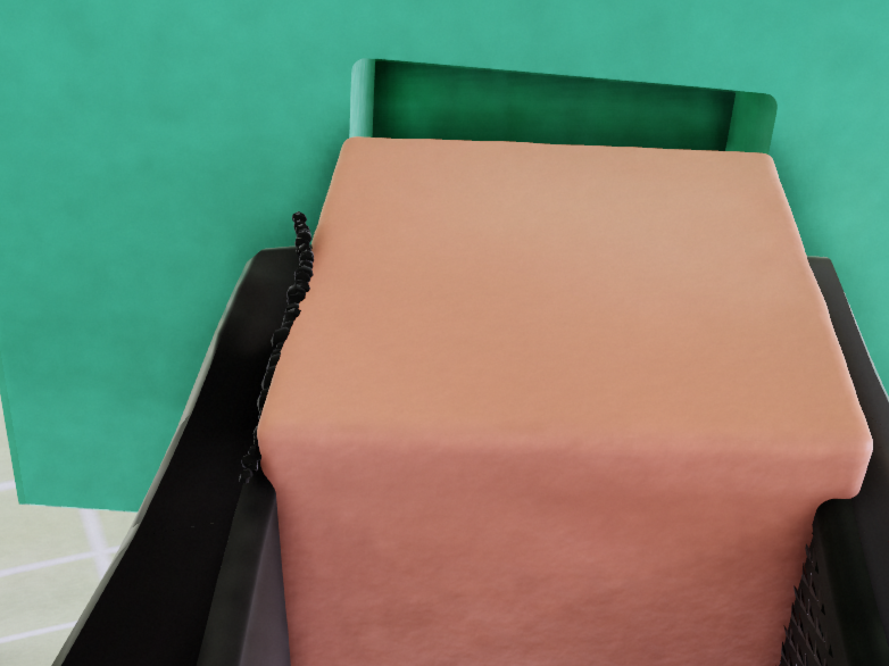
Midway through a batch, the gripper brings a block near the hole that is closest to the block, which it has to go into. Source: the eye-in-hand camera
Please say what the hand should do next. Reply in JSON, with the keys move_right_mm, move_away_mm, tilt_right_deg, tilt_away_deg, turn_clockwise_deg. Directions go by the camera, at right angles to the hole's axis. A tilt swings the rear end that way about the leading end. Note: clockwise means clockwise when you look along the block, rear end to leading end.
{"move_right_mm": -0.2, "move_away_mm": -2.1, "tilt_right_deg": 0, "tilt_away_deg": -6, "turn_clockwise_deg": 3}
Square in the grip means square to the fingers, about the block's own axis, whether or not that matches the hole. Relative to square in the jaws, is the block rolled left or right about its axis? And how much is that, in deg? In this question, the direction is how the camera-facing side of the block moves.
0 deg
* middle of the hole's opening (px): x=544, y=272
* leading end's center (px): x=547, y=325
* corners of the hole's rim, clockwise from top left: x=346, y=53, x=781, y=94, x=706, y=451, x=342, y=423
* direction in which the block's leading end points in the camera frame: [0.00, -0.59, 0.81]
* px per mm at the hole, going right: 11.0
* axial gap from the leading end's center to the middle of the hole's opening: 6.2 mm
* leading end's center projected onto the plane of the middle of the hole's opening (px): x=546, y=292
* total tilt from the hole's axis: 6 deg
